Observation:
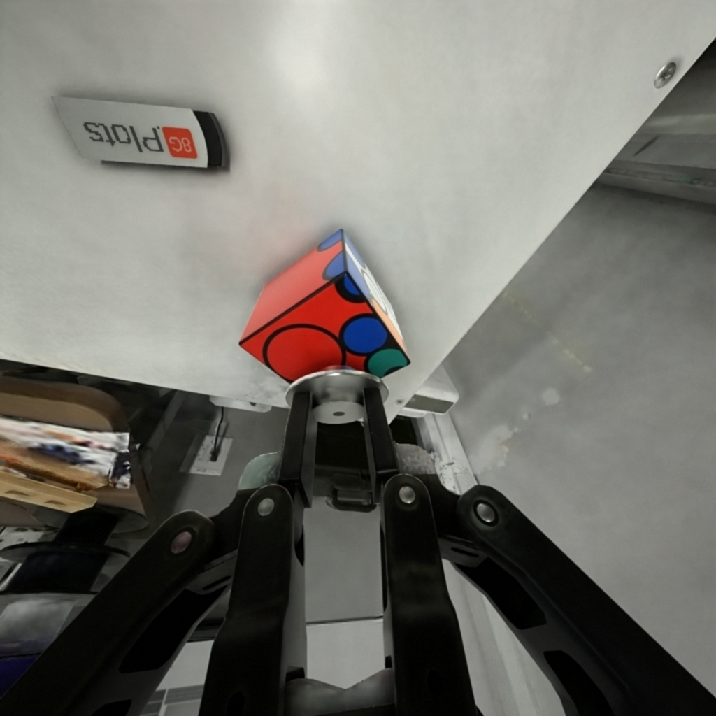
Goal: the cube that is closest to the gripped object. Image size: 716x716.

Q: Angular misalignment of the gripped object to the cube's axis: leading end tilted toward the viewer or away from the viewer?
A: Toward
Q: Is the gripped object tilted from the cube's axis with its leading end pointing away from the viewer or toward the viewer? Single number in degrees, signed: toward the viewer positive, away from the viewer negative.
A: 14.0
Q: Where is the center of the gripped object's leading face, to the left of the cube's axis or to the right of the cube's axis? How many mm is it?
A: 3 mm right
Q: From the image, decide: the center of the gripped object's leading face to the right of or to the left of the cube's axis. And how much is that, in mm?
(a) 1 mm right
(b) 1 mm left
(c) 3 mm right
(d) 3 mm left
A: c
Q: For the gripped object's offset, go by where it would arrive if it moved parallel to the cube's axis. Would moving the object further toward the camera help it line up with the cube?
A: Yes
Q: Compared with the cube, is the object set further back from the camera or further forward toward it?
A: Further back
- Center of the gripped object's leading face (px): [337, 376]
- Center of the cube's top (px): [330, 355]
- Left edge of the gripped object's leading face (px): [315, 377]
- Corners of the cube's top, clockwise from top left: [236, 345], [346, 270], [412, 364], [320, 409]
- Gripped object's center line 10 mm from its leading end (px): [338, 396]
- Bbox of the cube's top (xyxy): [236, 270, 412, 409]
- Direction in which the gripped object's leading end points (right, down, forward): [-0.08, -0.83, 0.56]
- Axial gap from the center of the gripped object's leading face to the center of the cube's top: 5 mm
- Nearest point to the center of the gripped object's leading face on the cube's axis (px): [330, 363]
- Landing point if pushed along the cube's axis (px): [337, 368]
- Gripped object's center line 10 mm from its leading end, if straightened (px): [337, 393]
